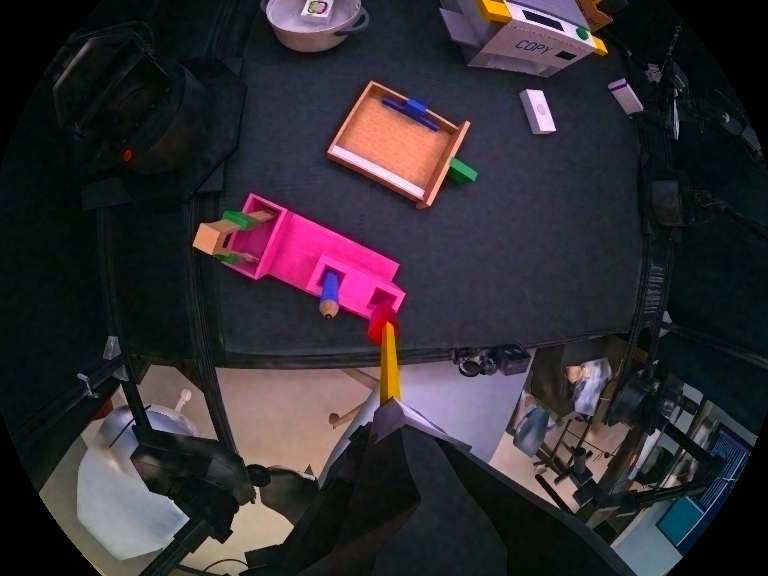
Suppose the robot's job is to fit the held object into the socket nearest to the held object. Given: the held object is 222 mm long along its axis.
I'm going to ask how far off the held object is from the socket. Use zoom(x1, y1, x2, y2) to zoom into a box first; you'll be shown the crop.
zoom(330, 250, 430, 350)
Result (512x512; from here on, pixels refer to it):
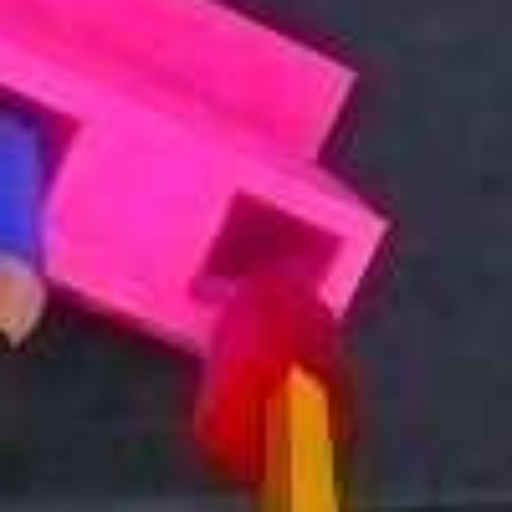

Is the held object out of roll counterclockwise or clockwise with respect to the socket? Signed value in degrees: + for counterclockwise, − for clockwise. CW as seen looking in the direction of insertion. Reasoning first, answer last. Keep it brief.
Across its leading end, its midline runs from (238, 291) to (308, 344)
Matched to the socket, that would run from (234, 298) to (313, 337)
So it's rolled about 11° clockwise
=> -11

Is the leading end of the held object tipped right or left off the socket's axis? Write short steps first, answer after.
Leading end at (273, 318)
50 mm back along its center line: (272, 406)
If it were straight, that would be at (338, 418)
The difference has a component of 64.7 px left
At about 7.26 px/mm, that's 64.7 / 7.26 = 8.9 mm
Its back end leans asin(8.9 / 50) = 10° that way, so its leading end points right
=> right

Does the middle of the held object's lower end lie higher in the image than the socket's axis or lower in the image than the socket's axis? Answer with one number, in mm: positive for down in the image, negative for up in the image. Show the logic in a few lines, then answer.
Leading end at (273, 318), socket at (263, 270)
Gap along the axis ≈ 13.1 mm
Pushed straight in, it lands at (261, 298)
Its miss has a component of 28.0 px down in the image
Scale that way ≈ 5.45 px/mm
Offset = 28.0 / 5.45 = 5.1 mm
=> 5.1

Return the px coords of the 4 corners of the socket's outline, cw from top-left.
(235, 189), (344, 240), (289, 348), (180, 300)

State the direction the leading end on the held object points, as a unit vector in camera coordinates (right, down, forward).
[0.00, -0.15, 0.99]

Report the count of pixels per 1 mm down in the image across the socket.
5.5

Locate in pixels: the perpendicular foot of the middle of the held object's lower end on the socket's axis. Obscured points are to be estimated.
(275, 288)

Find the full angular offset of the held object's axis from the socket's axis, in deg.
11
